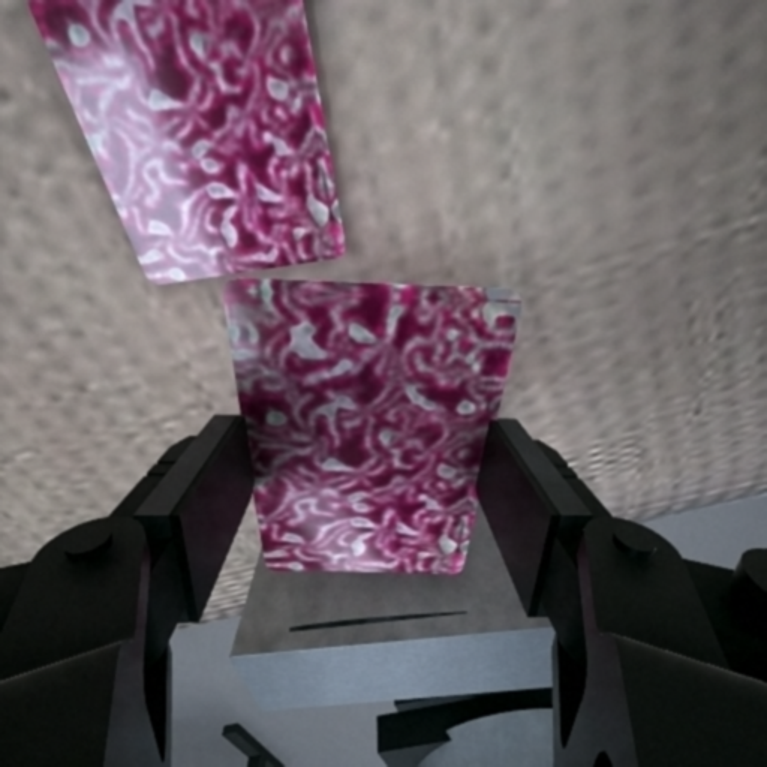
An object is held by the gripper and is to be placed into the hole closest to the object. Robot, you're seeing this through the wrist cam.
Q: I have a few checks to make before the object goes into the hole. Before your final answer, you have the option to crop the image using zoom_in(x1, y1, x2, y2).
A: zoom_in(110, 250, 580, 720)
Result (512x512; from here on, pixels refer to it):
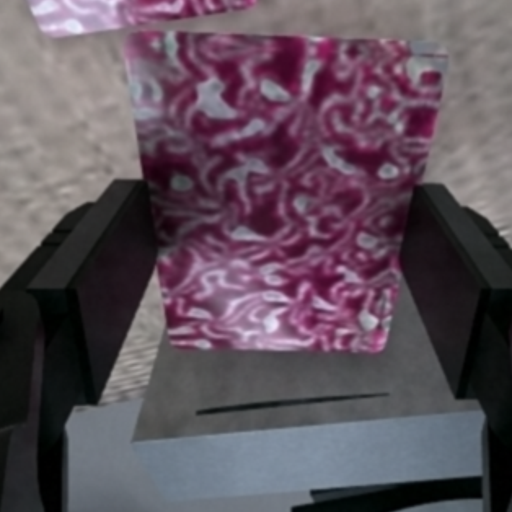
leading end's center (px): (278, 350)
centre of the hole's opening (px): (291, 402)
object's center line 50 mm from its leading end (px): (283, 205)
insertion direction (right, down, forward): [0.14, 0.86, 0.50]
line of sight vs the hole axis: 31 deg
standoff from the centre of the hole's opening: 24.9 mm
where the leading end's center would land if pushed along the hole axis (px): (291, 401)
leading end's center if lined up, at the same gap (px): (278, 351)
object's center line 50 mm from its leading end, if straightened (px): (240, 207)
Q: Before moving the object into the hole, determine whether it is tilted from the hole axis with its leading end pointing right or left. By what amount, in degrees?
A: left, 10 deg
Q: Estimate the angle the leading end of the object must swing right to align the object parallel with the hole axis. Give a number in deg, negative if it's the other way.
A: 10
